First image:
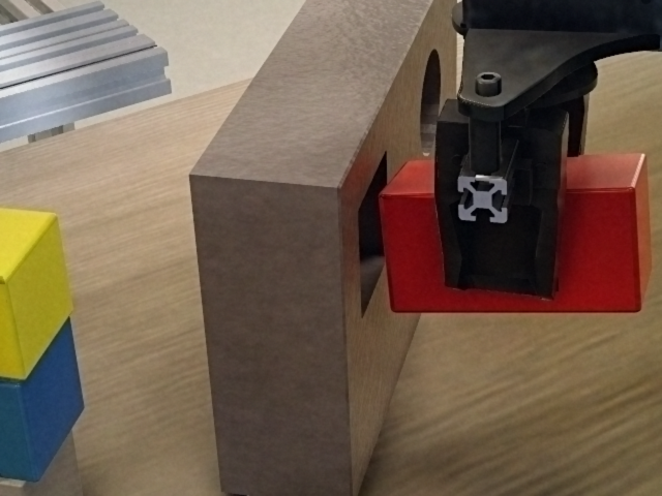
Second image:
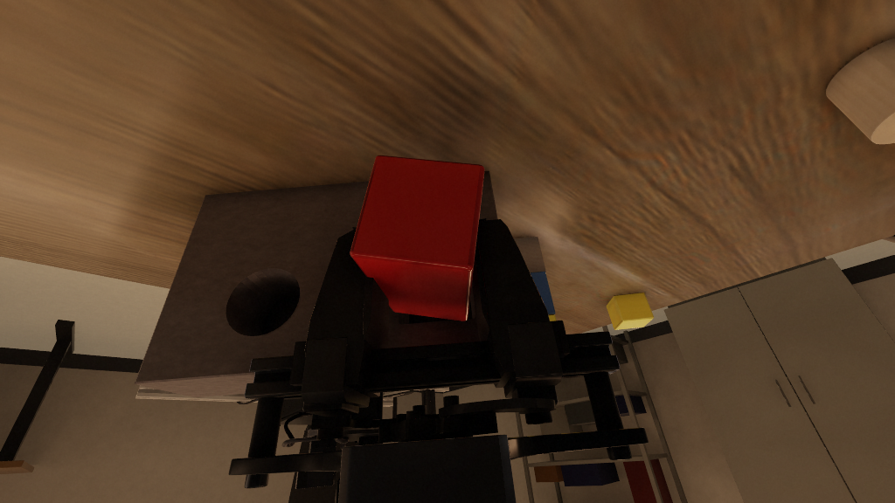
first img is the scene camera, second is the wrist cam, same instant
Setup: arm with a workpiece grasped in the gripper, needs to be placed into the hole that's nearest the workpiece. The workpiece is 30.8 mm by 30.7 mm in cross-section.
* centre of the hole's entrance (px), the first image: (374, 233)
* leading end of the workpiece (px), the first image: (397, 235)
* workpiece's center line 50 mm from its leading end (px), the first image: (596, 231)
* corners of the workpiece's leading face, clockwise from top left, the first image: (405, 159), (416, 271), (388, 314), (375, 194)
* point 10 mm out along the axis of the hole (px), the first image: (412, 237)
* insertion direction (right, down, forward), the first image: [-0.97, -0.10, 0.23]
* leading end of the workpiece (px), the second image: (435, 281)
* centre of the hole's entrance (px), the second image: (435, 286)
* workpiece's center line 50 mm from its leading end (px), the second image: (423, 226)
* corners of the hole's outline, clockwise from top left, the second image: (399, 257), (468, 251), (476, 318), (398, 324)
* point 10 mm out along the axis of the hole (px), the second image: (433, 275)
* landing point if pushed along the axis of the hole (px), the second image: (436, 287)
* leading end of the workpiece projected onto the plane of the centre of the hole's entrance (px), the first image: (373, 232)

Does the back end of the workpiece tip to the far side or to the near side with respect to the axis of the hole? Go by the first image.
near side

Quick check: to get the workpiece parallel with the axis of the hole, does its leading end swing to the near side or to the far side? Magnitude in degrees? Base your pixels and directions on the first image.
near side, 5 deg

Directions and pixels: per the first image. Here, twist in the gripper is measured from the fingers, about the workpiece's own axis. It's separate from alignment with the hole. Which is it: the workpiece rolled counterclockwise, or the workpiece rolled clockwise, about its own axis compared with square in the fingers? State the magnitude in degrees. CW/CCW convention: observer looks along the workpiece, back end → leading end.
clockwise, 12 deg

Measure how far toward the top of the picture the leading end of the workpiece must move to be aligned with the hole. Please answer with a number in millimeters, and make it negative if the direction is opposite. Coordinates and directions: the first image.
-0.3

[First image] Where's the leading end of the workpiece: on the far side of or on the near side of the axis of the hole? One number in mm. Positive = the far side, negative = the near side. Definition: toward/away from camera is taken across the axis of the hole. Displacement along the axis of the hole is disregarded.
-0.5

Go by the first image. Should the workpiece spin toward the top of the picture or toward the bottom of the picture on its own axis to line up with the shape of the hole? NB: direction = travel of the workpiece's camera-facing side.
down
